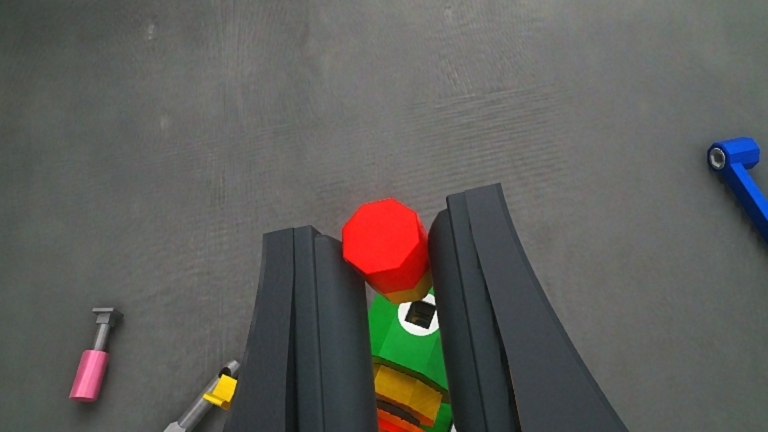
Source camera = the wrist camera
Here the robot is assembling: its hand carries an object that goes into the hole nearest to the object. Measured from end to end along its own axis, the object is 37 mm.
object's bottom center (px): (421, 292)
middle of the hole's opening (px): (420, 313)
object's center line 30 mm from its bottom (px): (389, 248)
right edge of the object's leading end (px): (429, 292)
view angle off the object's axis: 23°
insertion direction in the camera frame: [0.06, 0.52, 0.85]
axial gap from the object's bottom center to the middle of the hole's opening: 14.0 mm
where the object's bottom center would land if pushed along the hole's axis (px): (420, 311)
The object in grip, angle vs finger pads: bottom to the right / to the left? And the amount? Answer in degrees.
0°
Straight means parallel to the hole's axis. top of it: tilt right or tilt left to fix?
right
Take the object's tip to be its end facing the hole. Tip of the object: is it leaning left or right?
Right.
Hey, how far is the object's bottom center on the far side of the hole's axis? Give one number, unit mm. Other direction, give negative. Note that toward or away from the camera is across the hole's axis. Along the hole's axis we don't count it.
0.5
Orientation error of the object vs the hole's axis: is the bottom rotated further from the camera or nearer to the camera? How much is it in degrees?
further, 4°
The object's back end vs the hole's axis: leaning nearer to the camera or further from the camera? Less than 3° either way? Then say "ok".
nearer
